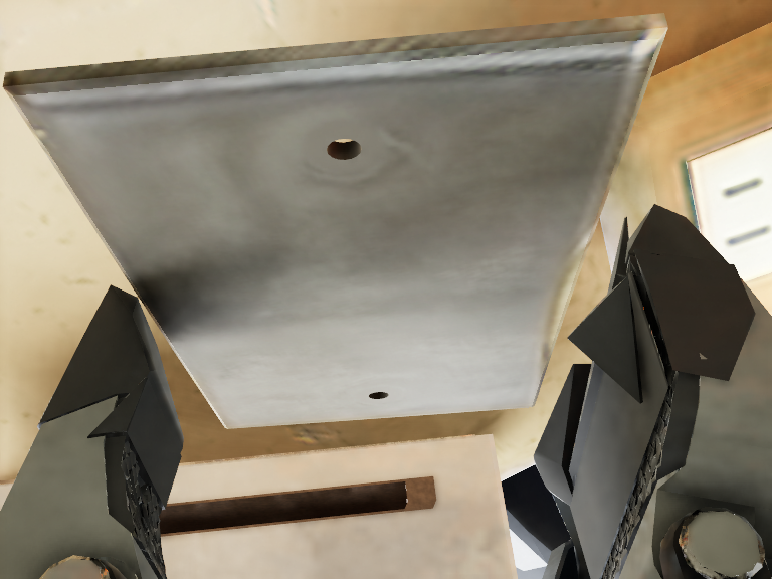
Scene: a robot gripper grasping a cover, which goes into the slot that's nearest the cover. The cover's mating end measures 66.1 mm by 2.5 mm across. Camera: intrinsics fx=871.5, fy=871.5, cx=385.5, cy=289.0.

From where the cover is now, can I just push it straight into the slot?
No. Swing the cover's tail end 7° further from the camera, pivoting on its leading end. Move the cover 32.8 mm to the left and 5.6 mm nearer to the camera. Then guide it straight in.
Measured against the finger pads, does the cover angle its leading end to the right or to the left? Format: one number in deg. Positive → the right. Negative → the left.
-1
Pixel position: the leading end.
x=379, y=414
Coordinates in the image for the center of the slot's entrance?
x=247, y=511
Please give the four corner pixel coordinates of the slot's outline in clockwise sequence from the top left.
x=88, y=514, x=405, y=481, x=408, y=508, x=86, y=541
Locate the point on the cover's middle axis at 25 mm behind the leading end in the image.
x=374, y=370
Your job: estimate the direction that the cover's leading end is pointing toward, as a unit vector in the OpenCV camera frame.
[0.03, 0.45, 0.89]
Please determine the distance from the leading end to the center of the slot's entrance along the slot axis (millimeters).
14.9
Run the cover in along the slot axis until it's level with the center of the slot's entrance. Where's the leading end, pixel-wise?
x=382, y=442
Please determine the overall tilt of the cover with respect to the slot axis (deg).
7
